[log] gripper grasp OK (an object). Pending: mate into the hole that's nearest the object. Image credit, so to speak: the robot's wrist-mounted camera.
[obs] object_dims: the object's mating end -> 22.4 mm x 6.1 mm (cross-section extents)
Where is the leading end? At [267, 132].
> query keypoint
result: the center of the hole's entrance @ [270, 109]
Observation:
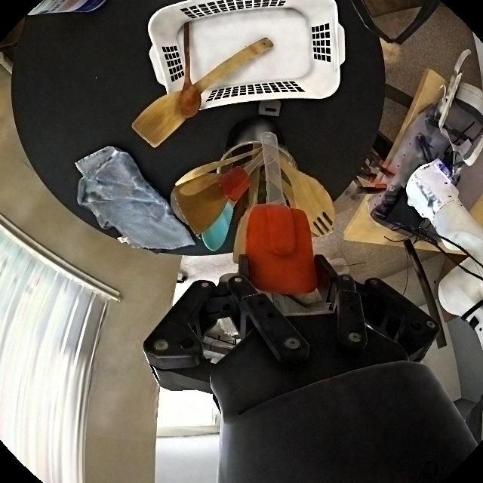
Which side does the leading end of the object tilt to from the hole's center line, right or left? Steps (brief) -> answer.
Leading end at [267, 132]
50 mm back along its center line: [270, 148]
If it were straight, that would be at [270, 146]
The difference has a component of 1.1 px left
At about 0.75 px/mm, that's 1.1 / 0.75 = 1.5 mm
Its rear end leans asin(1.5 / 50) = 2° that way, so its leading end points right
Final answer: right
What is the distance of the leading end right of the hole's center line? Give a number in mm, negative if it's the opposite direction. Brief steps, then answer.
Leading end at [267, 132], hole at [270, 109]
Gap along the axis ≈ 132.8 mm
Pushed straight in, it lands at [262, 110]
Its miss has a component of 7.7 px left
Scale that way ≈ 0.49 px/mm
Offset = 7.7 / 0.49 = 15.7 mm
Final answer: -15.7
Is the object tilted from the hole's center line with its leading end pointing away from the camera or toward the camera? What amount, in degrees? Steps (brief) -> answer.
If it were straight, the object would be seen about 22° from end-on
It's seen about 25° from end-on
Its rear end leans 25 - 22 = 3° away from the camera, so its leading end points toward the camera
Final answer: toward, 3 degrees
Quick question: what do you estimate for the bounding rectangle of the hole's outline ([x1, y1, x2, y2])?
[264, 107, 276, 111]
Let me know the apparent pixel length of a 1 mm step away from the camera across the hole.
0.4
